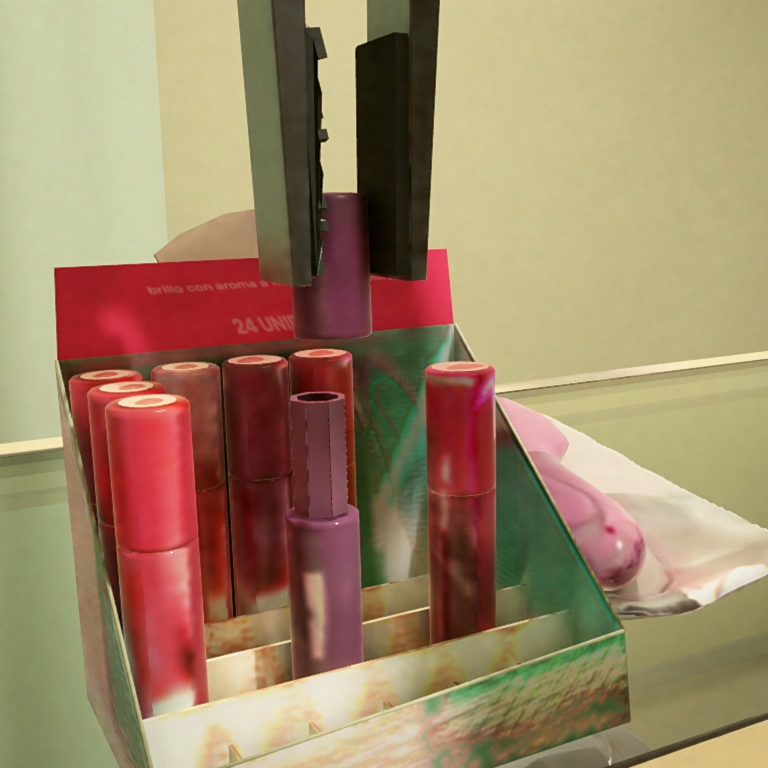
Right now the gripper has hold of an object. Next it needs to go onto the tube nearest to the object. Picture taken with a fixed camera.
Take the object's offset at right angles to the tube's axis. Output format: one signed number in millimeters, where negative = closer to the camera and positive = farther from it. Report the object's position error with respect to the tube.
-4.7
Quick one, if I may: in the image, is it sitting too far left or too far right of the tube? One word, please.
right
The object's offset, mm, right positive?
3.9 mm
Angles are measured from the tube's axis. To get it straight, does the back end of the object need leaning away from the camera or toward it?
Toward the camera
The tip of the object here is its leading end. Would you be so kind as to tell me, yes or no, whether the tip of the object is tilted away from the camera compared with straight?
No
